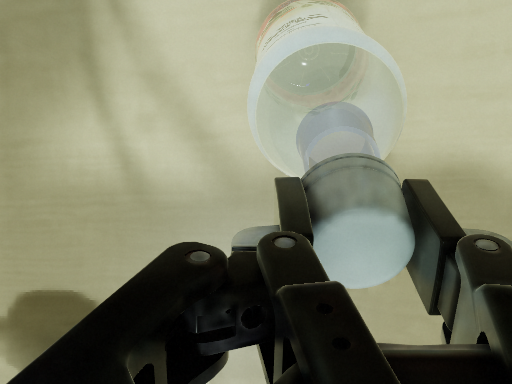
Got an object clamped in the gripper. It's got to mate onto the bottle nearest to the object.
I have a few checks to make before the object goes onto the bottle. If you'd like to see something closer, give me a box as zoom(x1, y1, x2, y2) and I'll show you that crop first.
zoom(210, 50, 430, 270)
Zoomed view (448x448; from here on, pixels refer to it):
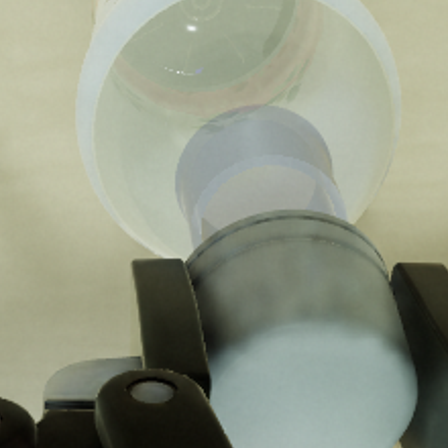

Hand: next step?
Swing the object's back end 11.5 deg nearer to the camera, pivoting on its leading end. Move the object 1.5 mm to the right and 2.9 mm nearer to the camera. Then slide it straight on.
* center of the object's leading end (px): (278, 297)
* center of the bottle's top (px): (269, 230)
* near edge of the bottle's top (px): (249, 157)
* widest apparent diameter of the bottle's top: 158 px
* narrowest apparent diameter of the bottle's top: 144 px
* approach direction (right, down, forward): [0.03, -0.41, 0.91]
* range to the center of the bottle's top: 19.0 cm
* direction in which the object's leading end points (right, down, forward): [-0.01, -0.59, 0.81]
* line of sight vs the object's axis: 37.3 deg
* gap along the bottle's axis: 18.6 mm
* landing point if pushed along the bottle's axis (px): (264, 248)
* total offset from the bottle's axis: 3.3 mm
